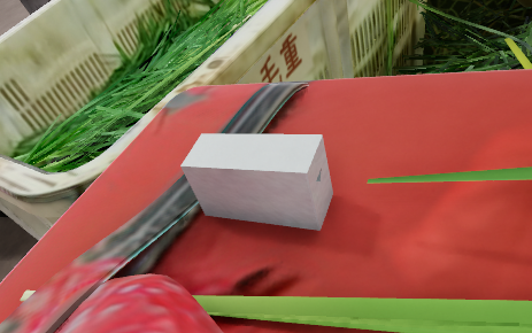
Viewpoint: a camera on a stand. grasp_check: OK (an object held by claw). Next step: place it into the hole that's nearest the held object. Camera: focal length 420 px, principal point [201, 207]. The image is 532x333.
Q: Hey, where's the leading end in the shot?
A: [367, 181]

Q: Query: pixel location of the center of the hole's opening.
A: [319, 178]

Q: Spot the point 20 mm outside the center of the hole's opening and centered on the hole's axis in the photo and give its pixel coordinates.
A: [384, 181]

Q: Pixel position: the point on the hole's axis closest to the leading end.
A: [370, 181]

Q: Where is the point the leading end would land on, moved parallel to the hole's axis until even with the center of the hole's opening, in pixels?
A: [316, 178]

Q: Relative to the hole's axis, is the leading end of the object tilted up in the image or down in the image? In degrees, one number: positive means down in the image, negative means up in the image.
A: 6

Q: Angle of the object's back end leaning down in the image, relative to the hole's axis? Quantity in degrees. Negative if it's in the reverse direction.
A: -6

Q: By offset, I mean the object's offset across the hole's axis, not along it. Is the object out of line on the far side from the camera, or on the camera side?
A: On the camera side, 4 mm.

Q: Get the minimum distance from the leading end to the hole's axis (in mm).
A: 4 mm
